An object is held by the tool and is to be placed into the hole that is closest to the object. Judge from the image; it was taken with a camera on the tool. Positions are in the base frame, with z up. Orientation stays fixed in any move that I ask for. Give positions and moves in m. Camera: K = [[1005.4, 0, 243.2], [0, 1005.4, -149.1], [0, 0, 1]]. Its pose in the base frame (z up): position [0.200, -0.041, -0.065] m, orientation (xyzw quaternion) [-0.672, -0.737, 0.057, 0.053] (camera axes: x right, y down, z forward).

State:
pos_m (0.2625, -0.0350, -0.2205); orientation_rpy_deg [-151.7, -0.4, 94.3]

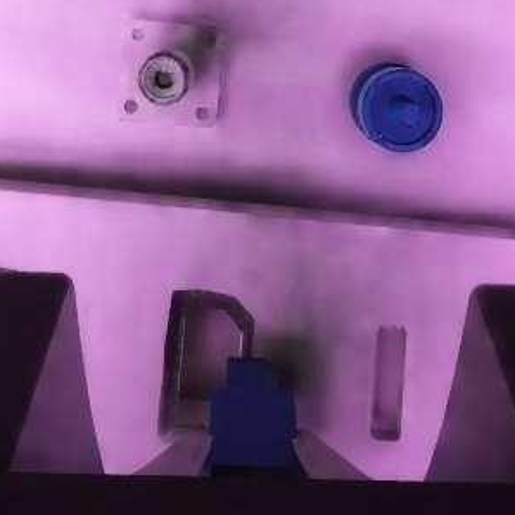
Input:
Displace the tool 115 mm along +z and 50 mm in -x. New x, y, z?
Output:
(0.2125, -0.0350, -0.1055)
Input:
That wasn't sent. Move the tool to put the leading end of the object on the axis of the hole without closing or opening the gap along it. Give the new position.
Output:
(0.2587, -0.0420, -0.2205)
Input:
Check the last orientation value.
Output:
[-151.7, -0.4, 94.3]
